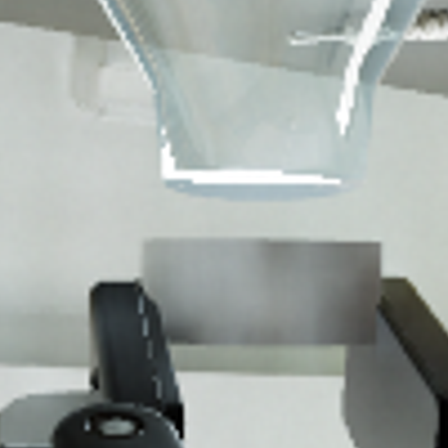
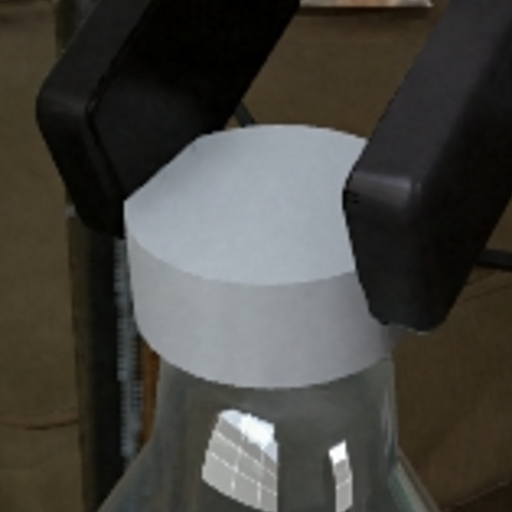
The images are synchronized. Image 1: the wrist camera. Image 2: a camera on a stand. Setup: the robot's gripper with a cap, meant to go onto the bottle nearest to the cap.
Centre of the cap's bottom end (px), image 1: (261, 241)
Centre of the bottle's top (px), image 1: (264, 183)
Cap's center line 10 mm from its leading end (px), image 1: (260, 323)
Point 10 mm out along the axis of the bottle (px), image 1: (264, 264)
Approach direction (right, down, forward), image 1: [0.03, -0.98, 0.22]
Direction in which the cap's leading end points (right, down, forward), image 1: [0.02, -1.00, 0.10]
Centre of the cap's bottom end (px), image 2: (275, 299)
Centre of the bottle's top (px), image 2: (277, 357)
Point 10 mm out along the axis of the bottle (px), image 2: (280, 274)
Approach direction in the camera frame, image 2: [-0.01, 0.81, 0.59]
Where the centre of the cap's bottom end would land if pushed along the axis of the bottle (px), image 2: (273, 358)
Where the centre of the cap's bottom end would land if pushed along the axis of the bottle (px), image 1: (261, 184)
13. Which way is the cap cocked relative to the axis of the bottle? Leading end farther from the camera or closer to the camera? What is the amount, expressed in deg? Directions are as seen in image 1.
7° closer
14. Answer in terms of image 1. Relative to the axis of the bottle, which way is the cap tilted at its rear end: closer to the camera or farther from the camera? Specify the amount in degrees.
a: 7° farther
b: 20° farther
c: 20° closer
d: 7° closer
a
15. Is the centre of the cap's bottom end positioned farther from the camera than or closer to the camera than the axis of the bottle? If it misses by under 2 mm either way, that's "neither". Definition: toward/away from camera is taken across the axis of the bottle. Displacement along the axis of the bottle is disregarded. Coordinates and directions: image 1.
neither
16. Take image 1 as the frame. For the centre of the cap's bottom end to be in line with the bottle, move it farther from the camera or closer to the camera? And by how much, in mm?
0.3 mm closer
